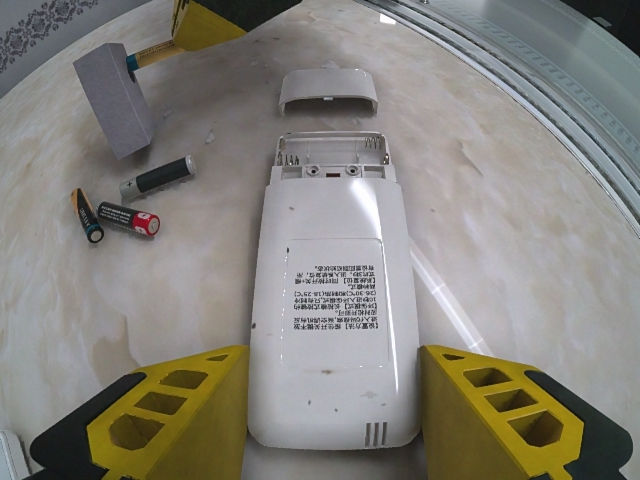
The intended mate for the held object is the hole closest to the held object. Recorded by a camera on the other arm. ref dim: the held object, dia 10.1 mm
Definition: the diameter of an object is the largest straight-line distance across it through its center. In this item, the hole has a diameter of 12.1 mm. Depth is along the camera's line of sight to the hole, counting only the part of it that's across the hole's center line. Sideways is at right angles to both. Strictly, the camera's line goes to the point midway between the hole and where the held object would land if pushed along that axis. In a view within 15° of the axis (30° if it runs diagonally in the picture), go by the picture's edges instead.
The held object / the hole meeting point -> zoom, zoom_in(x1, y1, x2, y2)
zoom_in(100, 0, 200, 100)
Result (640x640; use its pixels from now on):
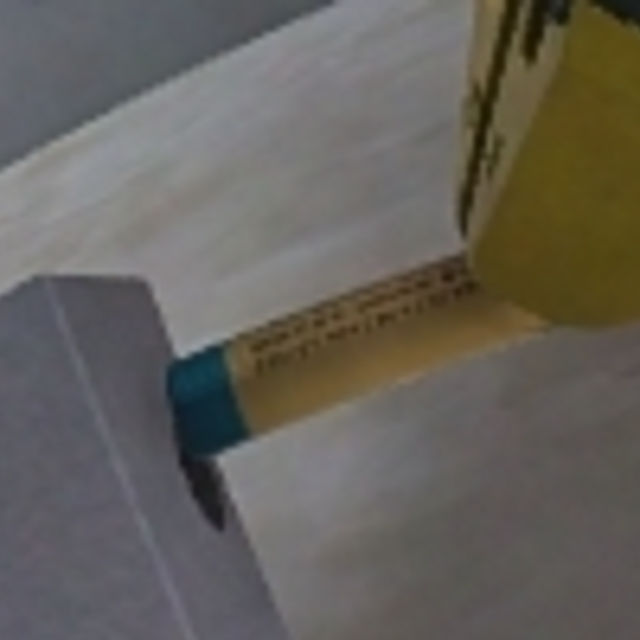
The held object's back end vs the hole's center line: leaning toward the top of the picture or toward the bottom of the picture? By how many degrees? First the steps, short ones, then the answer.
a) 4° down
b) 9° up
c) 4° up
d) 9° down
Leading end at (178, 415)
20 mm back along its center line: (383, 334)
If it were straight, that would be at (378, 319)
The difference has a component of 15.8 px toward the bottom of the picture
At about 10.28 px/mm, that's 15.8 / 10.28 = 1.5 mm
Its back end leans asin(1.5 / 20) = 4° that way, so its leading end points toward the top of the picture
Answer: a
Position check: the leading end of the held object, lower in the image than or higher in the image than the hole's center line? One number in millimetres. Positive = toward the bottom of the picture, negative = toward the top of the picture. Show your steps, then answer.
Leading end at (178, 415), hole at (199, 475)
Gap along the axis ≈ 0.8 mm
Pushed straight in, it lands at (169, 419)
Its miss has a component of 63.2 px toward the top of the picture
Scale that way ≈ 10.15 px/mm
Offset = 63.2 / 10.15 = 6.2 mm
Answer: -6.2
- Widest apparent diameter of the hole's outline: 122 px
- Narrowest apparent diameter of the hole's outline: 27 px
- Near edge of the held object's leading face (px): (168, 419)
